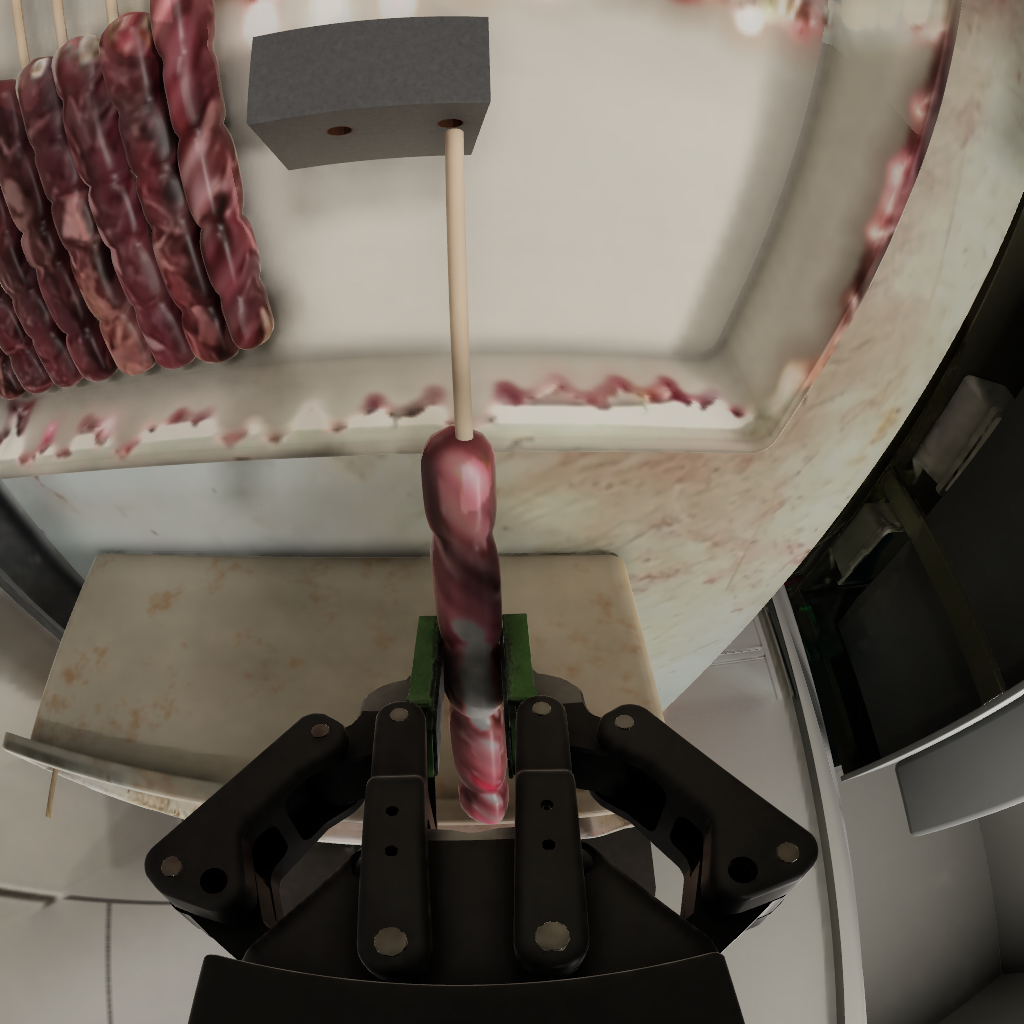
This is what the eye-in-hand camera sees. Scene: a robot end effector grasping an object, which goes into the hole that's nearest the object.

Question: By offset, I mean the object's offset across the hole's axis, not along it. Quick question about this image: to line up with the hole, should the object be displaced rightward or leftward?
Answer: It should be displaced leftward.
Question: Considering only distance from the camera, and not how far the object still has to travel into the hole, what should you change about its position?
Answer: Move it farther from the camera
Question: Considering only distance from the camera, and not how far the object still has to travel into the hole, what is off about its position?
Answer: It is too close to the camera
